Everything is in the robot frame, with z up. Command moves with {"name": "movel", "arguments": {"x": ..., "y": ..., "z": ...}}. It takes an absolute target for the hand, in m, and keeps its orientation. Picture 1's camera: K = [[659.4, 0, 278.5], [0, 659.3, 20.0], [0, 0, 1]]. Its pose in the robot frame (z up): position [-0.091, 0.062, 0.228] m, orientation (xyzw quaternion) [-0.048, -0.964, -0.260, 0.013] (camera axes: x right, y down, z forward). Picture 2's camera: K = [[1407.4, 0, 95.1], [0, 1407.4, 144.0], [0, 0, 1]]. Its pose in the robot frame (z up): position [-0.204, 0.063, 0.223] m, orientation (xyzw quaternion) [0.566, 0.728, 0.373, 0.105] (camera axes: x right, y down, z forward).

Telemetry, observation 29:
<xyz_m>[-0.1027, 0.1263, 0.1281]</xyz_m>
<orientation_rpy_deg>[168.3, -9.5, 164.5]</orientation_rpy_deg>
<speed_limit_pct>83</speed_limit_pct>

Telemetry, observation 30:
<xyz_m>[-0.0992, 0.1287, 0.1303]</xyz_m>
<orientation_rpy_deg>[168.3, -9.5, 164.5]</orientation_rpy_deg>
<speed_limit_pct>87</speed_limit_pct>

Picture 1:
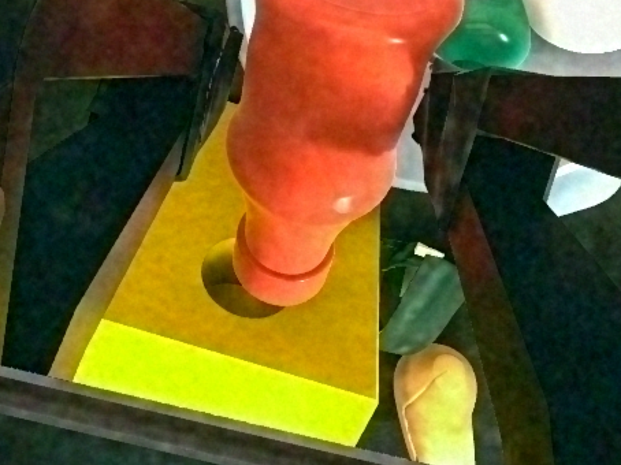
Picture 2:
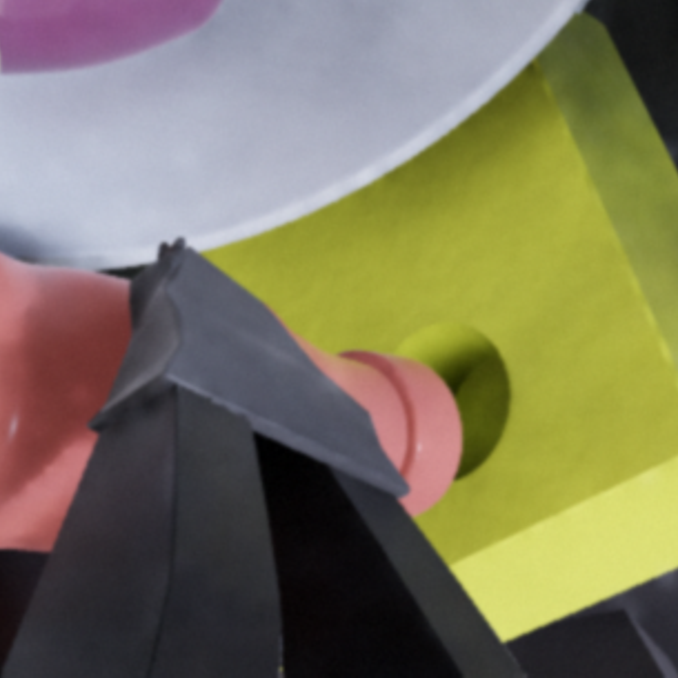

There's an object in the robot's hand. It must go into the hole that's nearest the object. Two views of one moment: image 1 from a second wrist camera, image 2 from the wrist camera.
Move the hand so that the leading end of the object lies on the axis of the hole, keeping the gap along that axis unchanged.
{"name": "movel", "arguments": {"x": -0.0972, "y": 0.1280, "z": 0.1177}}

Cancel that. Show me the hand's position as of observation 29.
[-0.1027, 0.1263, 0.1281]

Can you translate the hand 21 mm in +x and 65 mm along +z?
{"name": "movel", "arguments": {"x": -0.0782, "y": 0.1287, "z": 0.1953}}

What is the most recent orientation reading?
[168.3, -9.5, 164.5]
